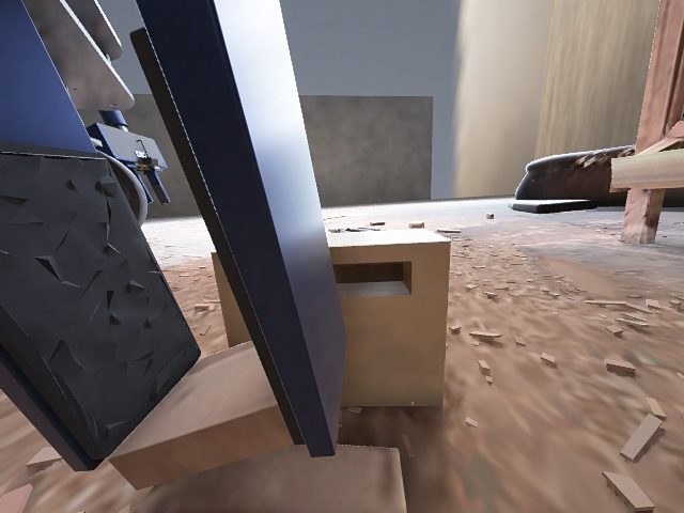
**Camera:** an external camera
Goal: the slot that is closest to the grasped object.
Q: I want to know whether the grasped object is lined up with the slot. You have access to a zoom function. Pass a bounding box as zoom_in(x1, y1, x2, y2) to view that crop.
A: zoom_in(110, 143, 480, 513)
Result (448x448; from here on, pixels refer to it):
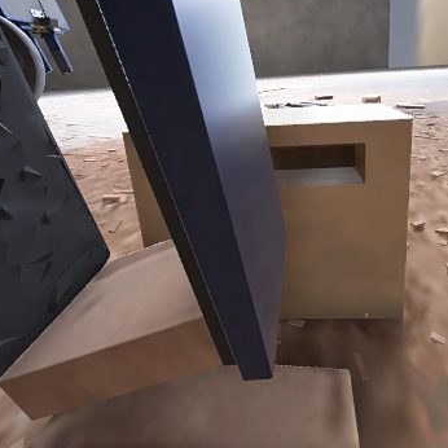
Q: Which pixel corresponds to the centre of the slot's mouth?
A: [298, 166]
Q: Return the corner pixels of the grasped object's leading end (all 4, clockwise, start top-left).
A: [108, 260], [245, 209], [262, 241], [127, 288]
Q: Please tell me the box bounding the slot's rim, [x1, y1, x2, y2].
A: [231, 142, 365, 188]
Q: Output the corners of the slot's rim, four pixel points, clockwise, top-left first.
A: [231, 148], [365, 142], [365, 183], [235, 188]
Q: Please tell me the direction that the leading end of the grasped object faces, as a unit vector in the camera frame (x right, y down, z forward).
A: [0.03, -0.28, 0.96]
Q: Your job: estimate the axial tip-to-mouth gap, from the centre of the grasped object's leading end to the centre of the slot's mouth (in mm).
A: 25.9 mm
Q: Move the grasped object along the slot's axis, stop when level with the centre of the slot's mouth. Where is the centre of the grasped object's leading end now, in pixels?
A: [216, 197]
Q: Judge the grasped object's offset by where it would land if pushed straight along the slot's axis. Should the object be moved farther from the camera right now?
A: No
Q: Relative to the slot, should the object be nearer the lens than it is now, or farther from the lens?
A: Nearer
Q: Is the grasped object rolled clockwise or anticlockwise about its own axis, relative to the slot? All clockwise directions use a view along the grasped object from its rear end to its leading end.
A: Anticlockwise
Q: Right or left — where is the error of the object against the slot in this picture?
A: Left
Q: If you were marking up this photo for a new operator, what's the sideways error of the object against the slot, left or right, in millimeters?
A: Left, 19.7 mm
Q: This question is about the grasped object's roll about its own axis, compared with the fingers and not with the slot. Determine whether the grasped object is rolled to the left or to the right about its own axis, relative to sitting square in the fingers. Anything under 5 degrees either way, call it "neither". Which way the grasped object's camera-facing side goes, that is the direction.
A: Left
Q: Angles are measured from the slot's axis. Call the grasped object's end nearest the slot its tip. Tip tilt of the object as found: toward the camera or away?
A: As found, the tip is tilted 2° toward the camera.
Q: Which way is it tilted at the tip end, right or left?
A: left
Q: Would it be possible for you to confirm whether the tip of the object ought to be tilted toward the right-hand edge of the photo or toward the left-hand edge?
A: It ought to be tilted toward the right-hand edge.
